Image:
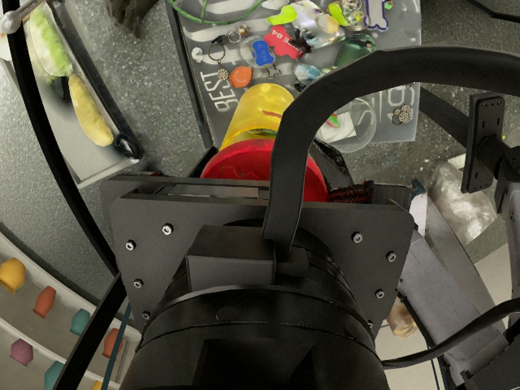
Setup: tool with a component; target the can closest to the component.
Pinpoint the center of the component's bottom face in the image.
(261, 197)
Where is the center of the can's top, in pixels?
(261, 169)
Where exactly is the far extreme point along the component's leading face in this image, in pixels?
(259, 240)
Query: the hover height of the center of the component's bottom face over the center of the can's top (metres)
0.0577
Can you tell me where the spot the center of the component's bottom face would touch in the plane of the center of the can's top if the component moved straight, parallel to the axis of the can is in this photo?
(263, 156)
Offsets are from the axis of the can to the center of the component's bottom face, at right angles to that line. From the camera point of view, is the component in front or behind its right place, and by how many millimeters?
In front, 13.3 mm
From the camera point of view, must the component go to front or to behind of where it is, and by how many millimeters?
To behind, 13.3 mm
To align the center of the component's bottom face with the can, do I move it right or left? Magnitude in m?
0.0011 m left
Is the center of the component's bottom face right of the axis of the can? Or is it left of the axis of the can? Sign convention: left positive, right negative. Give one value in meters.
-0.0011
